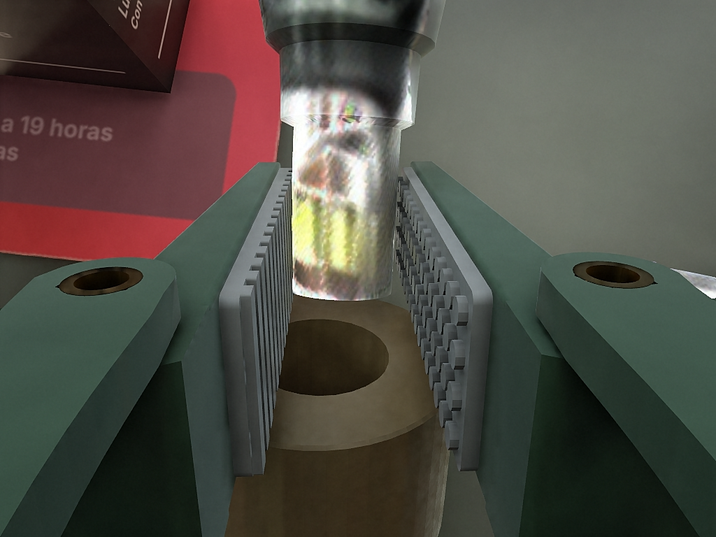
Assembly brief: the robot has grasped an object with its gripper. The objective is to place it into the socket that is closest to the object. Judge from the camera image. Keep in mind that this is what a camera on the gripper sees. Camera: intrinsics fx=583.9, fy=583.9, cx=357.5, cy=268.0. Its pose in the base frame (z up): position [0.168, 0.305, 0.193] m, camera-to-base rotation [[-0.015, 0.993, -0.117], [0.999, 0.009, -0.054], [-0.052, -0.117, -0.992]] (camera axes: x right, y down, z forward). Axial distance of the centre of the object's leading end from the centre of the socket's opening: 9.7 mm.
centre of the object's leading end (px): [340, 291]
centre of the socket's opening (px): [320, 353]
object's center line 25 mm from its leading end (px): [344, 163]
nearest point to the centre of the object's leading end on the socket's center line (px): [320, 308]
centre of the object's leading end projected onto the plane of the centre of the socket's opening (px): [339, 333]

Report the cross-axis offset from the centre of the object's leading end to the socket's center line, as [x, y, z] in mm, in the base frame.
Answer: [3.9, -3.1, 6.7]

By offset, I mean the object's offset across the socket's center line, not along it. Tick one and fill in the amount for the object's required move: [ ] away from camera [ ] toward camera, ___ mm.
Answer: Toward camera, 7.5 mm

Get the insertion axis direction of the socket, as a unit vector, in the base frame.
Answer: [0.86, -0.04, -0.51]

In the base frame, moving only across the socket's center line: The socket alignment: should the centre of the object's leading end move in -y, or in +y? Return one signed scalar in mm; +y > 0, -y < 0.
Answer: -3.1

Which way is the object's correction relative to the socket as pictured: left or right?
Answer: Left

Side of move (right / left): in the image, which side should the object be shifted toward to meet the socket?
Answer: Left

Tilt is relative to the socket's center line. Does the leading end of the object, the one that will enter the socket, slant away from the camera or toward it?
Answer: toward

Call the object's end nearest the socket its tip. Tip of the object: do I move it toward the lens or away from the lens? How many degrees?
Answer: Away from the lens, 17°

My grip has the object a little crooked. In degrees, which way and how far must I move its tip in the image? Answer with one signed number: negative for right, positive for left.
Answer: -2°

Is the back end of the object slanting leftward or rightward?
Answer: It slants rightward.
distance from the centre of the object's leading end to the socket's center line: 8.4 mm
